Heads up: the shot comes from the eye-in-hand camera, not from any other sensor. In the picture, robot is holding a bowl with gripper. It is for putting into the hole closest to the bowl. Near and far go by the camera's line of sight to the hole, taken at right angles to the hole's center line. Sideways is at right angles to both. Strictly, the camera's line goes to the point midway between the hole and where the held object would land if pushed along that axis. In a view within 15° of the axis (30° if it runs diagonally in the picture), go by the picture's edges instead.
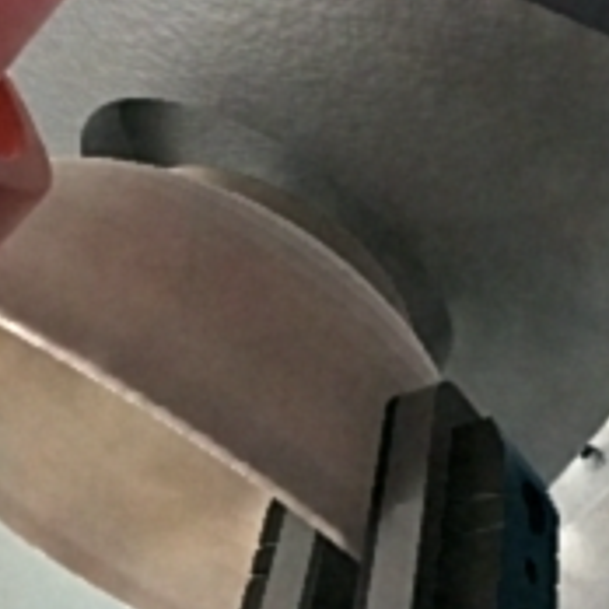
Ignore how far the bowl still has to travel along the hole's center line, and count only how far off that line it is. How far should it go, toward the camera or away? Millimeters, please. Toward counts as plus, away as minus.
-5 mm
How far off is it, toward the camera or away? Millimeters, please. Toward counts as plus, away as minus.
+5 mm
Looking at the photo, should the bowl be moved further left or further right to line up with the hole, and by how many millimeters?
Further left, 4 mm
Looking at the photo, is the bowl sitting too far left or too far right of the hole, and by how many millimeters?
Too far right, 4 mm
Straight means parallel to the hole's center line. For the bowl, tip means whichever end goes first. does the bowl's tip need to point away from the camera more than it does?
no
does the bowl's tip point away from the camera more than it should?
yes
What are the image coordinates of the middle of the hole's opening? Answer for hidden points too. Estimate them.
[259, 260]
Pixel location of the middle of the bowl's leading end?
[270, 284]
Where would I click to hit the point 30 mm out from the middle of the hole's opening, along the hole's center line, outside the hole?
[172, 393]
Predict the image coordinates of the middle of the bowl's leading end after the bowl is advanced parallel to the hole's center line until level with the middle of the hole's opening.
[284, 263]
